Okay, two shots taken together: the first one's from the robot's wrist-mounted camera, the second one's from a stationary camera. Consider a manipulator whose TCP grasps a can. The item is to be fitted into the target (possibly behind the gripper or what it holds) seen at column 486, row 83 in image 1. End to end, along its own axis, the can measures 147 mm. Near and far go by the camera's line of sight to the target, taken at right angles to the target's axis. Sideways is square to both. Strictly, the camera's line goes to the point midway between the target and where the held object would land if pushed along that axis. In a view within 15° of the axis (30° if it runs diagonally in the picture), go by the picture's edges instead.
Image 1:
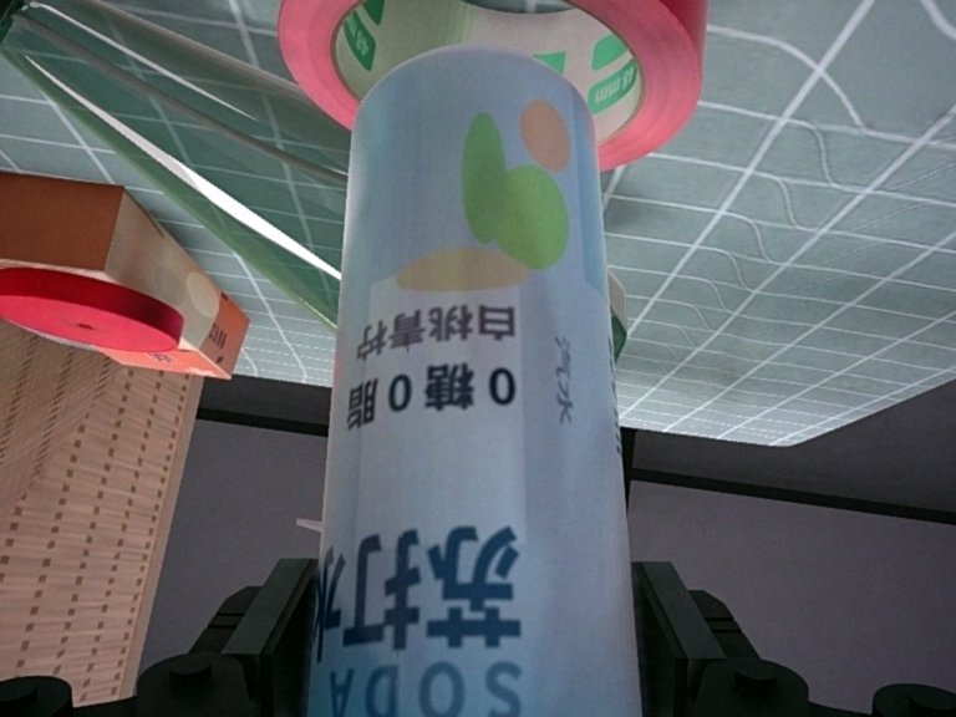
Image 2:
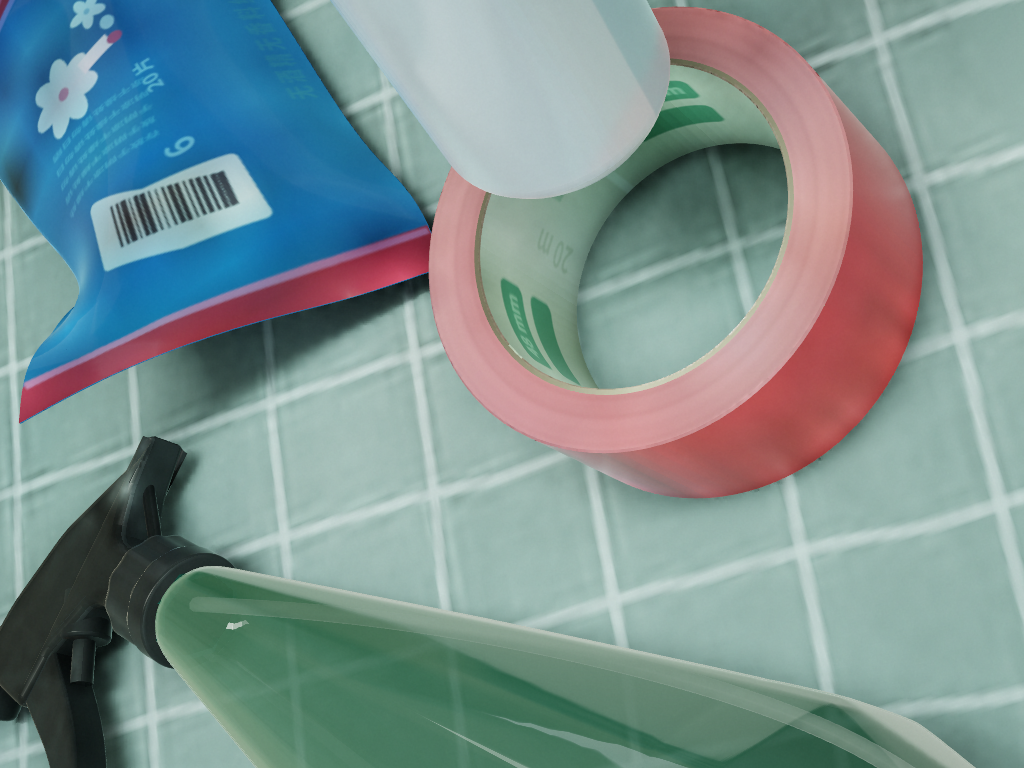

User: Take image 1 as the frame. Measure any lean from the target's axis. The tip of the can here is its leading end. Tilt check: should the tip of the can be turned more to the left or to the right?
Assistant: right
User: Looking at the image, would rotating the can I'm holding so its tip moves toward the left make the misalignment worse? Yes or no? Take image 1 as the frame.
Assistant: Yes
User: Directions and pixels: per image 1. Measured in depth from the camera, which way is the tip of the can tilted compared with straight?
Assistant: Away from the camera
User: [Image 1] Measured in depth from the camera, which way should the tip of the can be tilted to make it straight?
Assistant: Toward the camera
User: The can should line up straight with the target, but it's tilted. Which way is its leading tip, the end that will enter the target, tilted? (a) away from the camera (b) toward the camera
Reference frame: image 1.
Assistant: a
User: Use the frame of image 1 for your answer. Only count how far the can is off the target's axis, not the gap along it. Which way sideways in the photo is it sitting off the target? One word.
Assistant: left
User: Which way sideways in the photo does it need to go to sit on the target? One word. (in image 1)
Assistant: right
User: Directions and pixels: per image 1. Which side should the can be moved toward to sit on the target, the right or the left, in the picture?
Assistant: right
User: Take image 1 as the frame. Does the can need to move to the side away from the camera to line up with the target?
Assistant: Yes
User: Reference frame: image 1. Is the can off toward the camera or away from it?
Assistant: toward
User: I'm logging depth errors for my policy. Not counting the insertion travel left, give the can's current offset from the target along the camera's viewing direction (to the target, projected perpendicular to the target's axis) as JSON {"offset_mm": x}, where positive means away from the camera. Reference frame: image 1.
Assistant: {"offset_mm": -18.6}
